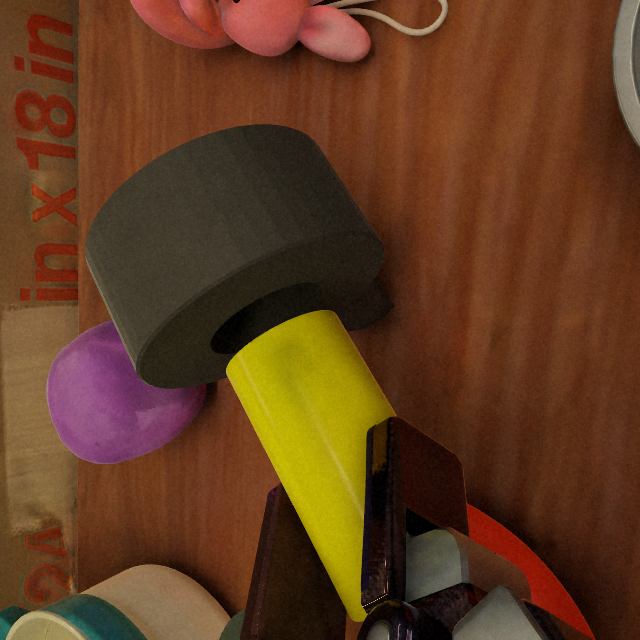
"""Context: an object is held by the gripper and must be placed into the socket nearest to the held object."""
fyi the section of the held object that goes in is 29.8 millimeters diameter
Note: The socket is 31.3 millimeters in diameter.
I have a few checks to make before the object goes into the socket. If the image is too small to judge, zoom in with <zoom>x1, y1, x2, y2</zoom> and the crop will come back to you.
<zoom>110, 230, 430, 550</zoom>
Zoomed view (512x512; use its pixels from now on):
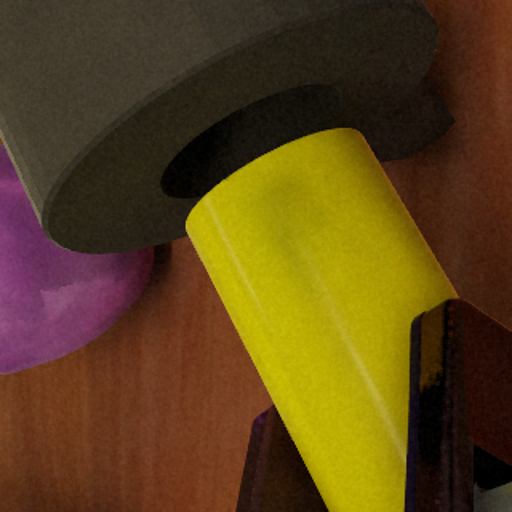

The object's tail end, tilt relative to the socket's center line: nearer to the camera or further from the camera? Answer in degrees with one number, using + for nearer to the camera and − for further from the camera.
0

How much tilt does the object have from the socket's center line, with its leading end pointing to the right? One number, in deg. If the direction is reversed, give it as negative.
0

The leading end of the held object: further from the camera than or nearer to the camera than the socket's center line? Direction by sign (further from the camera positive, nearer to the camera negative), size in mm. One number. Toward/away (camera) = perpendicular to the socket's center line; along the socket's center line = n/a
-1.7

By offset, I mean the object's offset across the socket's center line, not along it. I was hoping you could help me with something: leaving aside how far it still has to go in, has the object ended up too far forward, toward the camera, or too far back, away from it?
forward
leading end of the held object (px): (275, 182)
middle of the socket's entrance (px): (254, 143)
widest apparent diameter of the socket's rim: 204 px
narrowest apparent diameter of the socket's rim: 68 px
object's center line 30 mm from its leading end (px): (373, 362)
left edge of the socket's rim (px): (163, 193)
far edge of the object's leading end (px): (287, 204)
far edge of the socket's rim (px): (268, 170)
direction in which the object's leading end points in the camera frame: [-0.48, -0.83, 0.28]

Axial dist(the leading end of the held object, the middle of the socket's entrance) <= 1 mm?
no
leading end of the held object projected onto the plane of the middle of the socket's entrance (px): (252, 140)
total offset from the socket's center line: 1.7 mm
